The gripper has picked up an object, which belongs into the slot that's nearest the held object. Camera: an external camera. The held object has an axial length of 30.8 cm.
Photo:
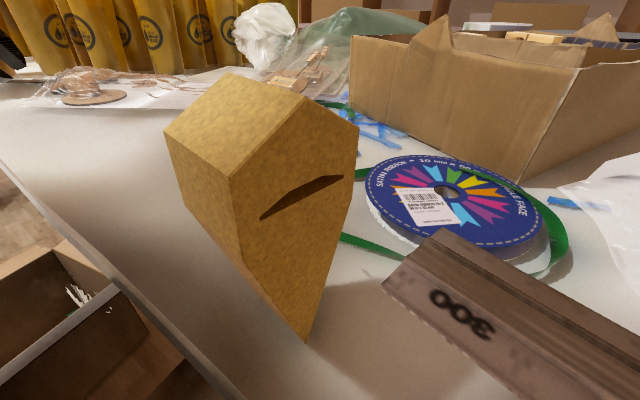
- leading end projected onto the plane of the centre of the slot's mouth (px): (328, 200)

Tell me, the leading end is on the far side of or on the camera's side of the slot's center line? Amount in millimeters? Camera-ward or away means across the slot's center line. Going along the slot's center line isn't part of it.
far side, 12.5 mm

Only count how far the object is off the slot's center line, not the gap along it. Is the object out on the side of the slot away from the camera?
Yes

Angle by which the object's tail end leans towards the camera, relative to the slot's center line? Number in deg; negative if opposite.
-2

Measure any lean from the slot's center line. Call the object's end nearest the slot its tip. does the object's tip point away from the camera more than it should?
no

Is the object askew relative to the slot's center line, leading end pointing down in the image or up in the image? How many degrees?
up, 3 deg

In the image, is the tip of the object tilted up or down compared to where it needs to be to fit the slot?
up
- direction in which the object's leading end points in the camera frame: [-0.70, -0.47, 0.55]
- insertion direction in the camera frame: [-0.71, -0.42, 0.57]
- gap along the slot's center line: 31.8 mm
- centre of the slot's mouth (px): (306, 190)
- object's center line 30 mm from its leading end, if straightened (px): (547, 326)
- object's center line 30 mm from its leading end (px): (542, 332)
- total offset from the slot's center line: 12.5 mm
